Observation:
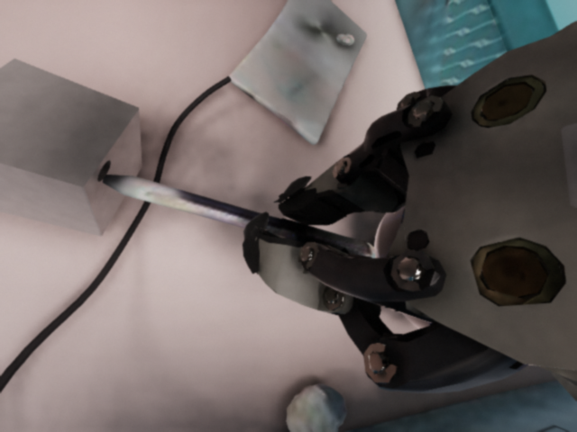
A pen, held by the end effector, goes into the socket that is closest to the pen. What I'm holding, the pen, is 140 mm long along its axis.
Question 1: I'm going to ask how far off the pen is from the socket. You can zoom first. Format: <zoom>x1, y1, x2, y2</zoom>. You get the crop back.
<zoom>80, 110, 190, 220</zoom>
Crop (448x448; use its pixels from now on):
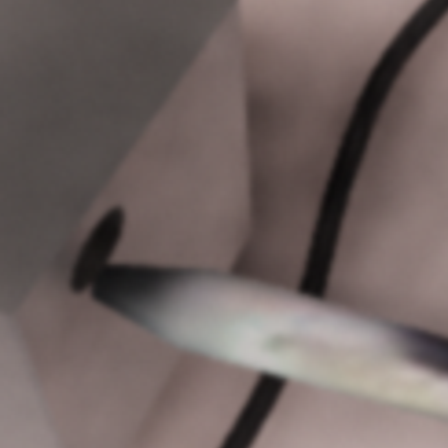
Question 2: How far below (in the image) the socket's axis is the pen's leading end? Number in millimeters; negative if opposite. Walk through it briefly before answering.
Leading end at (102, 280), socket at (98, 249)
Gap along the axis ≈ 1.0 mm
Pushed straight in, it lands at (91, 277)
Its miss has a component of 29.1 px down in the image
Scale that way ≈ 8.98 px/mm
Offset = 29.1 / 8.98 = 3.2 mm
Final answer: 3.2
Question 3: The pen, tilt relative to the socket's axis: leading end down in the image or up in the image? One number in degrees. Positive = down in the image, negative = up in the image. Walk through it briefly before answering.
Leading end at (102, 280)
30 mm back along its center line: (377, 358)
If it were straight, that would be at (380, 366)
The difference has a component of 7.2 px up in the image
At about 8.38 px/mm, that's 7.2 / 8.38 = 0.9 mm
Its tail end leans asin(0.9 / 30) = 2° that way, so its leading end points down in the image
Final answer: 2
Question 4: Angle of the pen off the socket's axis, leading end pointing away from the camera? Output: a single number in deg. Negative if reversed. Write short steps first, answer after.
If it were straight, the pen would be seen about 71° from end-on
It's seen about 65° from end-on
Its tail end leans 71 - 65 = 6° closer to the camera, so its leading end points farther from the camera
Final answer: 6
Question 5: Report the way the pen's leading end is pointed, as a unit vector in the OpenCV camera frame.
[-0.94, -0.27, -0.20]
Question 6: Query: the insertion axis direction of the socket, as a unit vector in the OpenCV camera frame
[-0.91, -0.30, -0.30]
